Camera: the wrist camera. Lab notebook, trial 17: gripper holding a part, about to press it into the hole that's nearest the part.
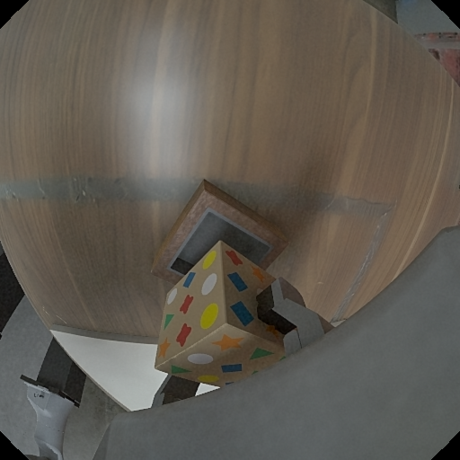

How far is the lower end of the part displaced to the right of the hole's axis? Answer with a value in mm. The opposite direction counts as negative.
0.3
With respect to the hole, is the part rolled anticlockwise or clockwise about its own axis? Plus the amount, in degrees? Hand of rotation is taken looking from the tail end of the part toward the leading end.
clockwise, 6 degrees
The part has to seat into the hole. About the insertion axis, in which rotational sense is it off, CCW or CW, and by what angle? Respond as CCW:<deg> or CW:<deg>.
CW:6
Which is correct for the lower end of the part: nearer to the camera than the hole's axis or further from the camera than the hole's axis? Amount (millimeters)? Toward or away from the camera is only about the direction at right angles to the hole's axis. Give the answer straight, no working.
further, 1.1 mm
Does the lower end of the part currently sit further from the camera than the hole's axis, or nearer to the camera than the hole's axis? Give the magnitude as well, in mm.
further, 1.1 mm
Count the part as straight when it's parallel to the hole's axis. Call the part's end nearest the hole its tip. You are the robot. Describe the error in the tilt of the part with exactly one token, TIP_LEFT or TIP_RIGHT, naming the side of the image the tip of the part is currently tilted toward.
TIP_RIGHT
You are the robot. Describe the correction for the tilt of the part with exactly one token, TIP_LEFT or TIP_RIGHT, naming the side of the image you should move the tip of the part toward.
TIP_LEFT
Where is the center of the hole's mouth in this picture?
(219, 258)
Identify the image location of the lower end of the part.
(225, 289)
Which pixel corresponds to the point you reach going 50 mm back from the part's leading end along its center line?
(231, 360)
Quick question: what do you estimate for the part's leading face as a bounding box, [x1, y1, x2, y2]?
[167, 239, 283, 323]
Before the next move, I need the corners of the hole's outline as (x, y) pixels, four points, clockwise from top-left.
(209, 211), (270, 247), (228, 293), (169, 268)
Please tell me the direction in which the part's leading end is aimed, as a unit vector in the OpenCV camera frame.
[-0.07, -0.49, 0.87]
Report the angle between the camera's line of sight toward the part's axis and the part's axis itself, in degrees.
45 degrees
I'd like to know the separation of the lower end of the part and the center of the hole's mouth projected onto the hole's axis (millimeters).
32.4 mm
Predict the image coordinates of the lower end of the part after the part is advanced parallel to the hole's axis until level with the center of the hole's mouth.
(220, 259)
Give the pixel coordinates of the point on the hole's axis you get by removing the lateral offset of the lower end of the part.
(224, 288)
